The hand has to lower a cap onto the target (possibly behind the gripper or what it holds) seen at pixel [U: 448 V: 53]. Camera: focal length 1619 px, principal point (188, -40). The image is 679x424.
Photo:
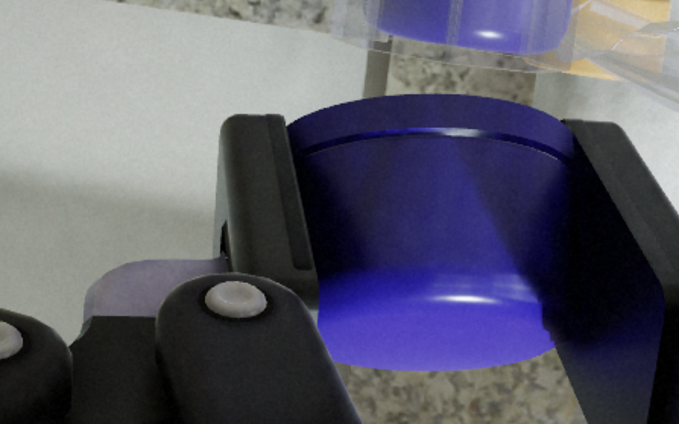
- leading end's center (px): (420, 149)
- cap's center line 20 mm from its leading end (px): (429, 343)
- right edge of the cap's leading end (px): (573, 148)
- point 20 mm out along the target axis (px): (423, 235)
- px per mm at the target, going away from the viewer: 0.7
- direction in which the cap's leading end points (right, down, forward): [0.02, -0.89, 0.45]
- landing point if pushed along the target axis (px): (433, 58)
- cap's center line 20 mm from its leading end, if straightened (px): (394, 339)
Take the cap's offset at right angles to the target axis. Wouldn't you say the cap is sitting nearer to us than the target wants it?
Yes
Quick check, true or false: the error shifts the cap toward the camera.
True
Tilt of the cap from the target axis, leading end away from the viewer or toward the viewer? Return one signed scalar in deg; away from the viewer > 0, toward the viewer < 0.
28
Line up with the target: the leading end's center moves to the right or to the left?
right
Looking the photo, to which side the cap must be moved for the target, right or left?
Right
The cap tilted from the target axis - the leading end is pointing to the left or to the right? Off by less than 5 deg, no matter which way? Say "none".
left
